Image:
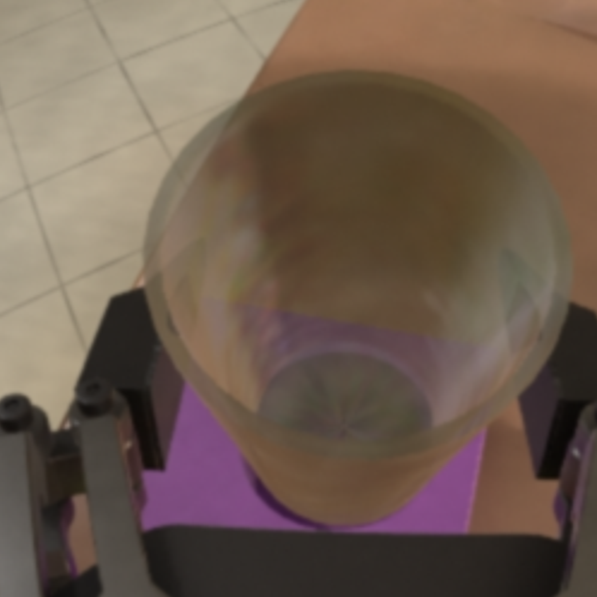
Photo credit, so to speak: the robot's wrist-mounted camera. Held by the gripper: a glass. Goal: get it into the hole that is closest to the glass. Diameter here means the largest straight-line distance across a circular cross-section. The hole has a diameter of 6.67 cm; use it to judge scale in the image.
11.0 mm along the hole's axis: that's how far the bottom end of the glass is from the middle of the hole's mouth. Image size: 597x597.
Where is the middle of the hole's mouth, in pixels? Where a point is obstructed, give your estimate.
(337, 436)
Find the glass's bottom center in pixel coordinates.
(344, 430)
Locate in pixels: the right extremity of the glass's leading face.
(438, 417)
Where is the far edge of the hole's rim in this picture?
(326, 352)
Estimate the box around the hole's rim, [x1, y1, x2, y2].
[239, 352, 437, 530]
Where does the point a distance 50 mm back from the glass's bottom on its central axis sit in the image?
(347, 387)
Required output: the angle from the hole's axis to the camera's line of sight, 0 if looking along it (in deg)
26 degrees
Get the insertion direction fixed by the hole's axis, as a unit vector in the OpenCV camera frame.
[0.03, 0.56, 0.83]
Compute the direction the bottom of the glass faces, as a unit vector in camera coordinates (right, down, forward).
[-0.05, 0.36, 0.93]
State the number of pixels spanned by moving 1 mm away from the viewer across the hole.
2.7
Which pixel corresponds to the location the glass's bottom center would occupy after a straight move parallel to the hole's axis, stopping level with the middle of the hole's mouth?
(346, 444)
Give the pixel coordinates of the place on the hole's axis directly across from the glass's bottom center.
(335, 422)
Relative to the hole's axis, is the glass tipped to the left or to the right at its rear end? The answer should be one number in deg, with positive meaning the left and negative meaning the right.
-3
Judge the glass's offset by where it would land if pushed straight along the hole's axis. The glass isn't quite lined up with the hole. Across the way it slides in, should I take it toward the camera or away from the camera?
away
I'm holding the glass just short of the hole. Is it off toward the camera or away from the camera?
It's off toward the camera.
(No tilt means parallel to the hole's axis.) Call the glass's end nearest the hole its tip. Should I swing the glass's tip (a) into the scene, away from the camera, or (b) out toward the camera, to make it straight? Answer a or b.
b
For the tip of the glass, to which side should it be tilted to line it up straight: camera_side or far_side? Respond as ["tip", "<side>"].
["tip", "camera_side"]
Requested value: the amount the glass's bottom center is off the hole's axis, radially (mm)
4.2 mm
